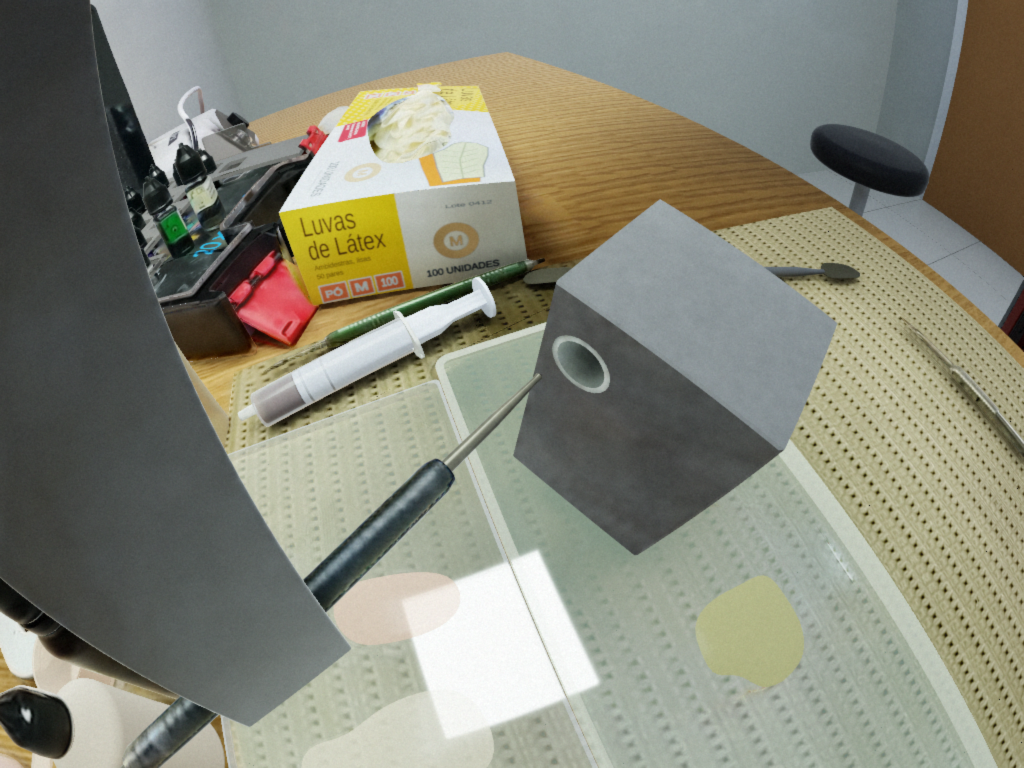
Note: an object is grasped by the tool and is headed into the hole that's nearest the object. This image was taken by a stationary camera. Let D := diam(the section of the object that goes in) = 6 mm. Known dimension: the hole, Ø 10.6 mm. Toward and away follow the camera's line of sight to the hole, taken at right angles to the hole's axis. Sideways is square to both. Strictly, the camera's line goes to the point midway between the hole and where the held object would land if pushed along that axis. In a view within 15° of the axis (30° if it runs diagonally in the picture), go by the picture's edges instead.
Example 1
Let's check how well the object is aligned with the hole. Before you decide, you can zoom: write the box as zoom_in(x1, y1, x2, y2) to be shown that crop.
zoom_in(430, 280, 640, 490)
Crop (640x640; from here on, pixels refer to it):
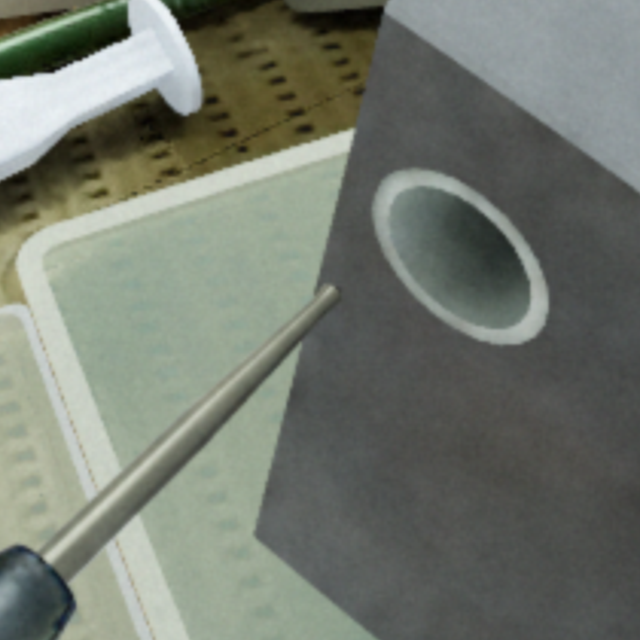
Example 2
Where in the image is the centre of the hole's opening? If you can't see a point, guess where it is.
(458, 259)
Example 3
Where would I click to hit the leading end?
(339, 287)
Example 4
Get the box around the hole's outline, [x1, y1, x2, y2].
[387, 185, 531, 329]
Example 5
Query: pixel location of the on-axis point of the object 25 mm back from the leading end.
(40, 578)
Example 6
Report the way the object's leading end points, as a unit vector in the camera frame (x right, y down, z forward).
[0.65, -0.62, 0.44]
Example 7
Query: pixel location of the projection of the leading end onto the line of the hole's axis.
(401, 316)
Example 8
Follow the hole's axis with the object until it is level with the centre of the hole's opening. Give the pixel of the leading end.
(396, 232)
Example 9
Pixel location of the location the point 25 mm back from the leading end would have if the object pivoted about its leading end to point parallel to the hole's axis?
(37, 573)
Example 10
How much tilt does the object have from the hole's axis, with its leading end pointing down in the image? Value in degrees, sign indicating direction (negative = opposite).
-1
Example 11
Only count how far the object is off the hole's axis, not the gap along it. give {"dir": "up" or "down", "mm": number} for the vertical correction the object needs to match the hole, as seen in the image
{"dir": "down", "mm": 3.7}
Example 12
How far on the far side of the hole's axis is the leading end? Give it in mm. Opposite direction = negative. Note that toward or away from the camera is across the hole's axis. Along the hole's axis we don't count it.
2.8
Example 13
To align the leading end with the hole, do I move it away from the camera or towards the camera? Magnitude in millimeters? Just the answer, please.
towards, 2.8 mm
